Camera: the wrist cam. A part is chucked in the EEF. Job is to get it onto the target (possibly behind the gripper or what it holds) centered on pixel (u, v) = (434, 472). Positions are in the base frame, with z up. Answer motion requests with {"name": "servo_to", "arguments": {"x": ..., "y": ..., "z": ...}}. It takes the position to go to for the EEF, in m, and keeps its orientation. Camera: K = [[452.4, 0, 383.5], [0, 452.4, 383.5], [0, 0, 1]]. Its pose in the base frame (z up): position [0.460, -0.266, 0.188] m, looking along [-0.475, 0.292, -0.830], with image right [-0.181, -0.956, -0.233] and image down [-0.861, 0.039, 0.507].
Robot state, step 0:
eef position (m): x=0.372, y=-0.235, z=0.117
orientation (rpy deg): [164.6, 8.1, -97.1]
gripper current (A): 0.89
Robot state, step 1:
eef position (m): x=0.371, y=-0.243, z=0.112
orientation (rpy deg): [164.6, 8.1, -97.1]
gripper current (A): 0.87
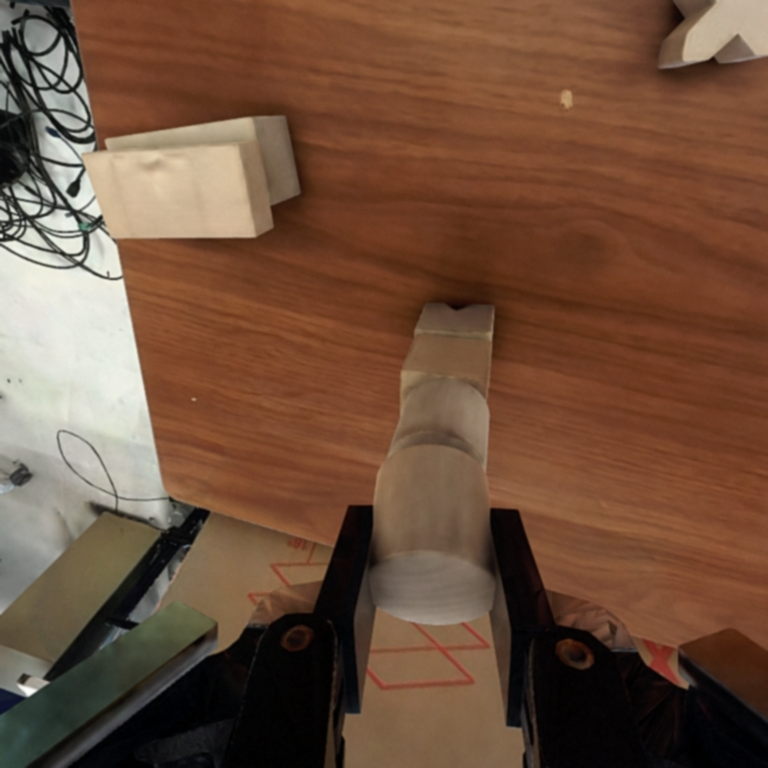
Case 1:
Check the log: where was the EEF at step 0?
x=0.372, y=-0.235, z=0.117
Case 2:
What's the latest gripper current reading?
0.87 A
